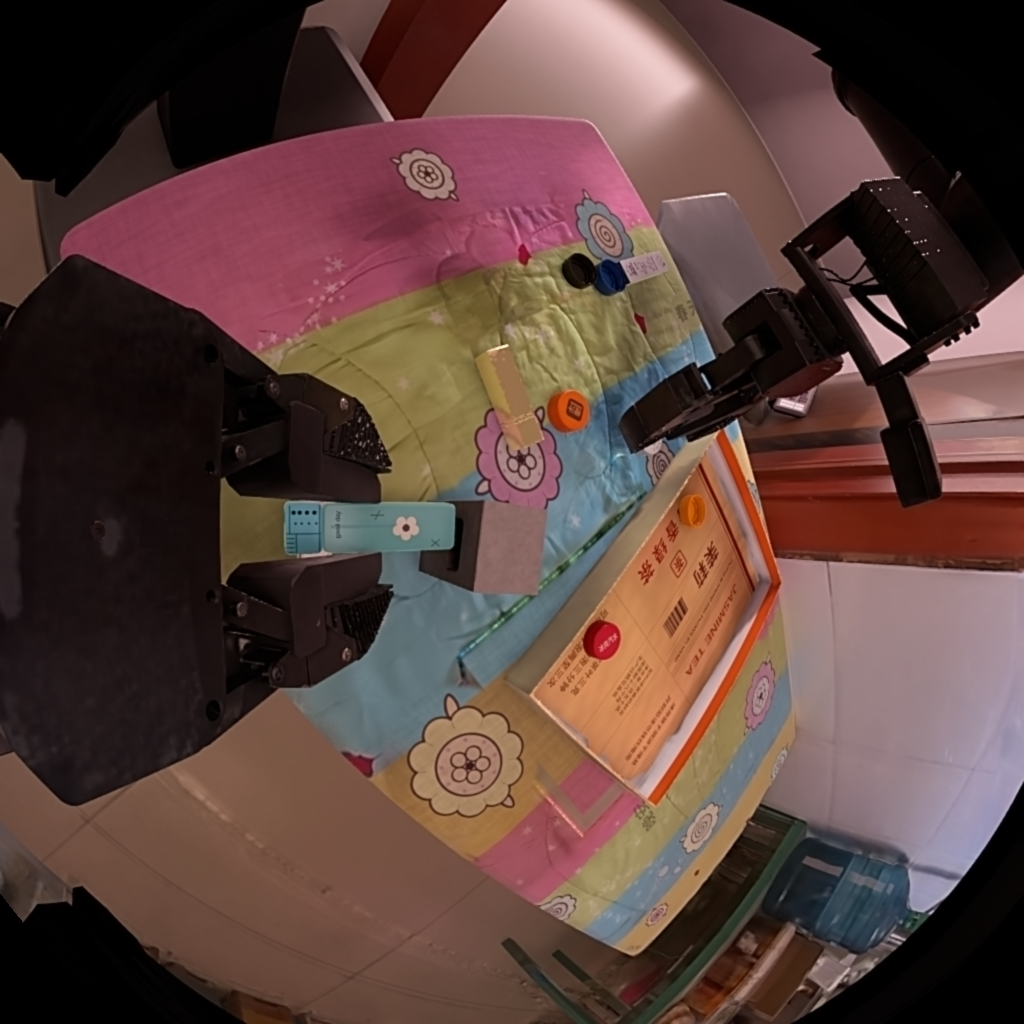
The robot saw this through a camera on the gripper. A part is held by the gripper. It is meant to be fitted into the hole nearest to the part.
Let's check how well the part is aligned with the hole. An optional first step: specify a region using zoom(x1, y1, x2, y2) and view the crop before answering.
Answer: zoom(270, 380, 530, 640)
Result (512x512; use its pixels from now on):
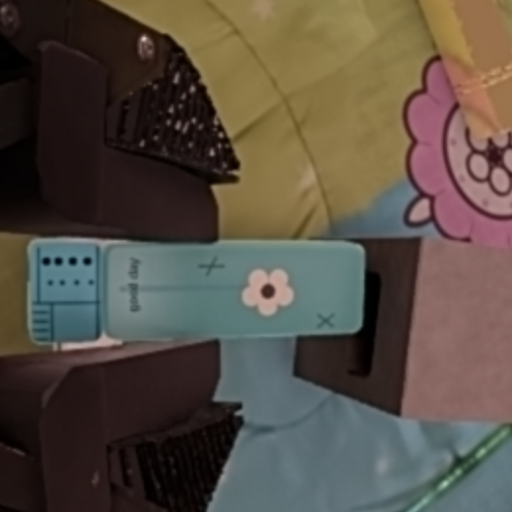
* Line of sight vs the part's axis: 66°
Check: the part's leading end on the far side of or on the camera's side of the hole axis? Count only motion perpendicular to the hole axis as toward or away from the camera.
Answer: Camera's side
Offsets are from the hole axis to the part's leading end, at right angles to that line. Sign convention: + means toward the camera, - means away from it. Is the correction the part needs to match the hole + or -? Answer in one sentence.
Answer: The correction is -.
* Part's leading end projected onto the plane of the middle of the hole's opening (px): (370, 288)
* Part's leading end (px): (358, 286)
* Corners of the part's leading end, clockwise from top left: (351, 242), (368, 246), (365, 332), (348, 325)
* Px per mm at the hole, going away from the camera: 1.6
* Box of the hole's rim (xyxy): [343, 270, 382, 381]
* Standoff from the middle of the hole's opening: 0.004 m
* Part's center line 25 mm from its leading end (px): (264, 288)
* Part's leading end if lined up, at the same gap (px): (350, 322)
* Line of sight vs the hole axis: 65°
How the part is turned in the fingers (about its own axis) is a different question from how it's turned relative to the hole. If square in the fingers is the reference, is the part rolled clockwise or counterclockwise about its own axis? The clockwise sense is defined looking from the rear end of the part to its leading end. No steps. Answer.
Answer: Clockwise
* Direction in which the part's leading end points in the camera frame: [0.85, 0.00, 0.53]
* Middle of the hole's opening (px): (362, 324)
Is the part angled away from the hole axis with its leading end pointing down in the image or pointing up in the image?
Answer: Up
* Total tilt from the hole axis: 7°
